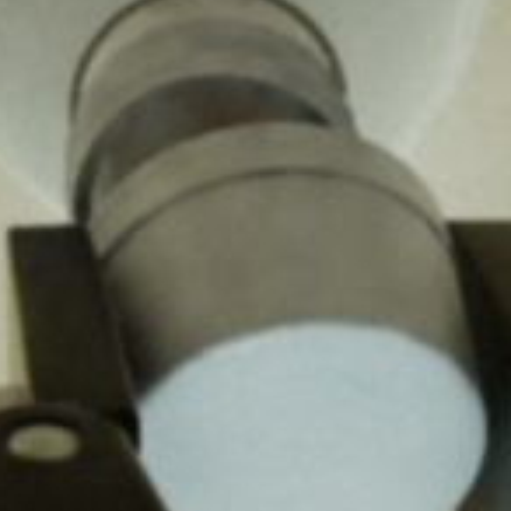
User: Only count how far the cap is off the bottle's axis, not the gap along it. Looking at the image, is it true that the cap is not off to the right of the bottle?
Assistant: No
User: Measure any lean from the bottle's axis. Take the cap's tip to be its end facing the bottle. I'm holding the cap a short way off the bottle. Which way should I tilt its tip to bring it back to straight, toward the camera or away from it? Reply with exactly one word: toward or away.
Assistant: away
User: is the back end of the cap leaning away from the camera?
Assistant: yes
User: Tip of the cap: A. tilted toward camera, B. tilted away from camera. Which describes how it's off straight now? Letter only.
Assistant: A
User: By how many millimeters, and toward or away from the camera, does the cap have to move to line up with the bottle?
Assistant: 5 mm toward the camera.
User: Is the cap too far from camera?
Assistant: Yes
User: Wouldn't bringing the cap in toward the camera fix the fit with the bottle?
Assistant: Yes
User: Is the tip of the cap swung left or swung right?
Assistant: It's swung left.
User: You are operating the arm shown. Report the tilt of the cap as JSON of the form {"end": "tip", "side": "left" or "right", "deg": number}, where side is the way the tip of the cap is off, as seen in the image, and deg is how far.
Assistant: {"end": "tip", "side": "left", "deg": 4}
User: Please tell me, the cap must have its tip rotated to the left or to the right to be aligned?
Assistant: To the right.
